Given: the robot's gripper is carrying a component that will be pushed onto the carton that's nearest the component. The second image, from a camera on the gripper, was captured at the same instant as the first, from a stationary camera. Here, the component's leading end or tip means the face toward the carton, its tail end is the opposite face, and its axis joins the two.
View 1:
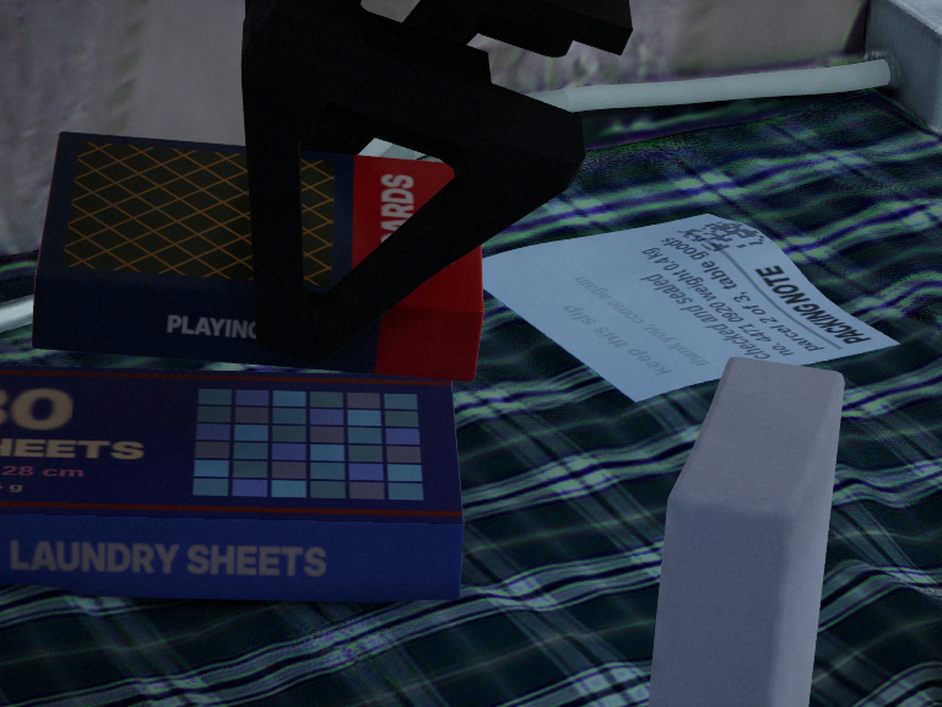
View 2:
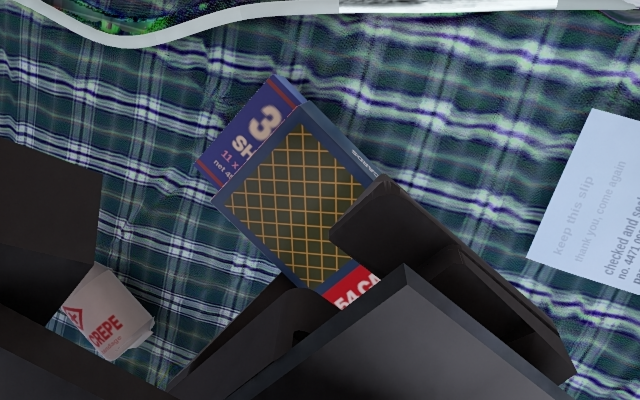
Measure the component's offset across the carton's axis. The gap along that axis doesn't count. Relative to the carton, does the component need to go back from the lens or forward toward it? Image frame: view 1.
Forward toward the lens, 12.9 mm.

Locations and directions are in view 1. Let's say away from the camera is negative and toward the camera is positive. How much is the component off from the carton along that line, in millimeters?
-12.9 mm

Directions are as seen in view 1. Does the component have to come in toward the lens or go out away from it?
in

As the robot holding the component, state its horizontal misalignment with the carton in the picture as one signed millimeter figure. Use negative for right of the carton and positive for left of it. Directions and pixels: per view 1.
-14.8 mm

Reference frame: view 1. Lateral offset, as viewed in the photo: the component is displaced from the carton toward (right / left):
Right

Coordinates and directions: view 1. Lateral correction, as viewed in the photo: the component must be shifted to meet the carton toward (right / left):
Left

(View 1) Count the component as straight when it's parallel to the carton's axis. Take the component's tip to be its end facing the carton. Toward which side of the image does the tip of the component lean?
Left

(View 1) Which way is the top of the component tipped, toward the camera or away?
toward

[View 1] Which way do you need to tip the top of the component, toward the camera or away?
away
